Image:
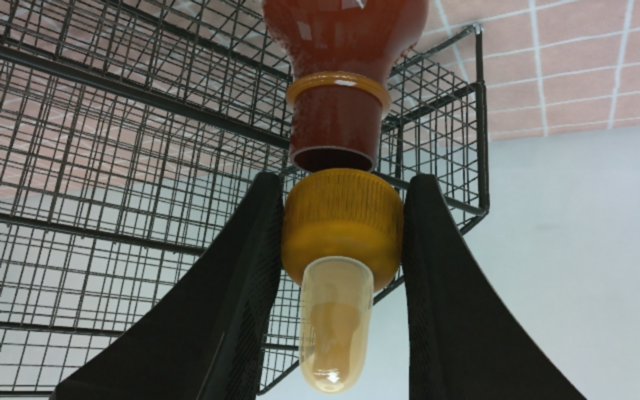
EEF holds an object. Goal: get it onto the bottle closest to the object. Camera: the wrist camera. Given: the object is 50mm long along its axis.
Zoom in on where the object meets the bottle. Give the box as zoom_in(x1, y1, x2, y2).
zoom_in(140, 10, 530, 400)
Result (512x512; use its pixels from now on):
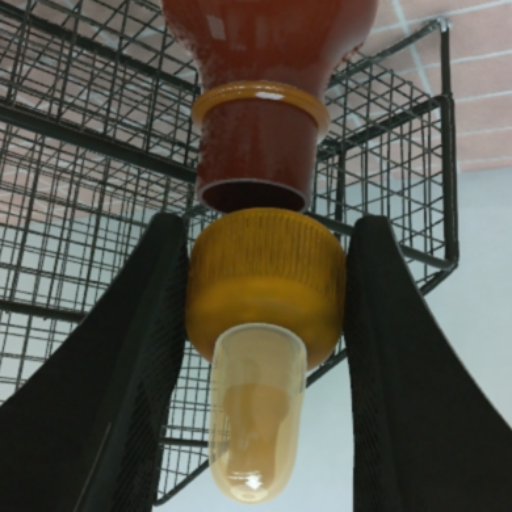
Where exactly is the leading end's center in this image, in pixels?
(267, 263)
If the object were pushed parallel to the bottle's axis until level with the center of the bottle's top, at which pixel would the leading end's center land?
(271, 210)
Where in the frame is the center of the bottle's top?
(253, 201)
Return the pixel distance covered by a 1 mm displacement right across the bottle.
4.8
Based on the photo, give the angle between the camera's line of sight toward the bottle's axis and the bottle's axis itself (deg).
70°
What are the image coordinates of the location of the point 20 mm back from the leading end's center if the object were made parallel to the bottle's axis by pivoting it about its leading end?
(260, 359)
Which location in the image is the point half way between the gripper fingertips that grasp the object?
(268, 252)
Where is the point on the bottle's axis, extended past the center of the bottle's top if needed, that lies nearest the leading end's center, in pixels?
(248, 256)
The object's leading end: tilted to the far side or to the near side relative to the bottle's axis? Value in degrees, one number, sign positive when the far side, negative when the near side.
+28
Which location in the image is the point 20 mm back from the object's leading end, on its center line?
(262, 341)
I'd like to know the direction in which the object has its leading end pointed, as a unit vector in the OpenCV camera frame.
[0.09, -0.72, 0.69]
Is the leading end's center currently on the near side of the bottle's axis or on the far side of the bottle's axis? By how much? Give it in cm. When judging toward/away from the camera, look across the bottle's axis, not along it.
Far side, 0.46 cm
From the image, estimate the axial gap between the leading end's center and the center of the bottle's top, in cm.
1.18 cm
